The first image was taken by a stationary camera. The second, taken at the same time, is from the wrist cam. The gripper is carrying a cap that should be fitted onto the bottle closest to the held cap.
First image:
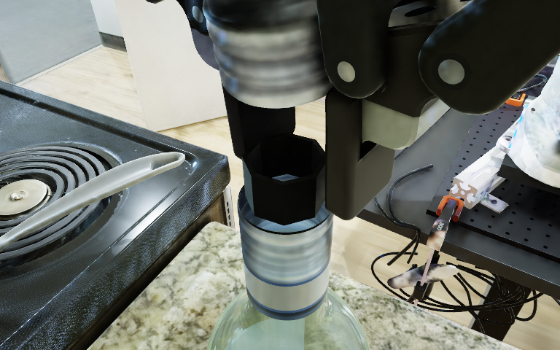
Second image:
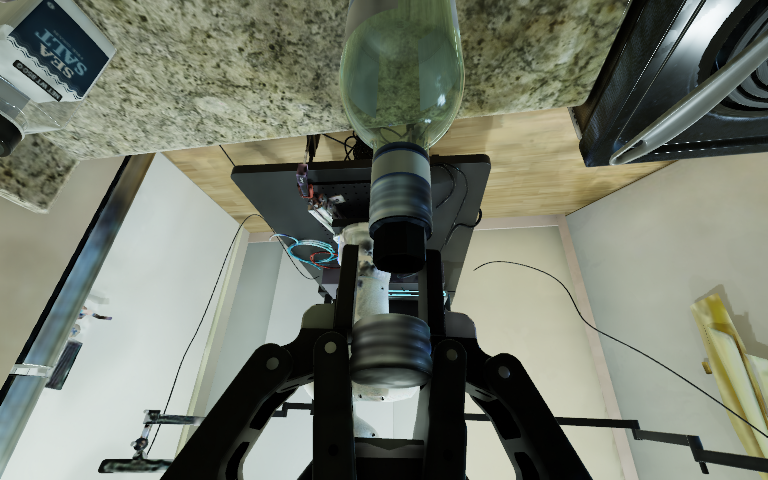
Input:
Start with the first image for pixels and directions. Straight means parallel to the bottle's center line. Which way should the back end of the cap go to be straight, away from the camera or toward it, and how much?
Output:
Away from the camera, 7.1 degrees.
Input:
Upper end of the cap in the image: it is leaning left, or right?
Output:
left
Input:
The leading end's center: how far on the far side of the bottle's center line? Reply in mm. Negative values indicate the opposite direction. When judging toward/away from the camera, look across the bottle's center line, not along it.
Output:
-5.3
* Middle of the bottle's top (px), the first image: (285, 156)
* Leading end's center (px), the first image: (285, 69)
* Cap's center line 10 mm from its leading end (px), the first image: (280, 28)
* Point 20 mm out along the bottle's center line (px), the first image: (284, 92)
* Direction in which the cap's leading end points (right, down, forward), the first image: [0.13, 0.69, 0.72]
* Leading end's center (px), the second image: (390, 329)
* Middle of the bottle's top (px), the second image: (400, 264)
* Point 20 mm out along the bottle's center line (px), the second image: (399, 309)
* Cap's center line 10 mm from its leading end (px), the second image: (390, 355)
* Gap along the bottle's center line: 28.7 mm
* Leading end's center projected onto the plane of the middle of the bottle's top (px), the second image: (392, 260)
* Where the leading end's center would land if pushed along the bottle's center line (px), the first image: (286, 168)
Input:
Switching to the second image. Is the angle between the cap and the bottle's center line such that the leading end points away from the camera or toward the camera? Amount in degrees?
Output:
9.5° away
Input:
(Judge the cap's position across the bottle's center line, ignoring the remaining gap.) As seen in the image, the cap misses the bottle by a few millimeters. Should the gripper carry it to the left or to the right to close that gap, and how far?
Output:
To the right, 3.5 mm
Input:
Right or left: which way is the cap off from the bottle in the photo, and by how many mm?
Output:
Left, 3.5 mm
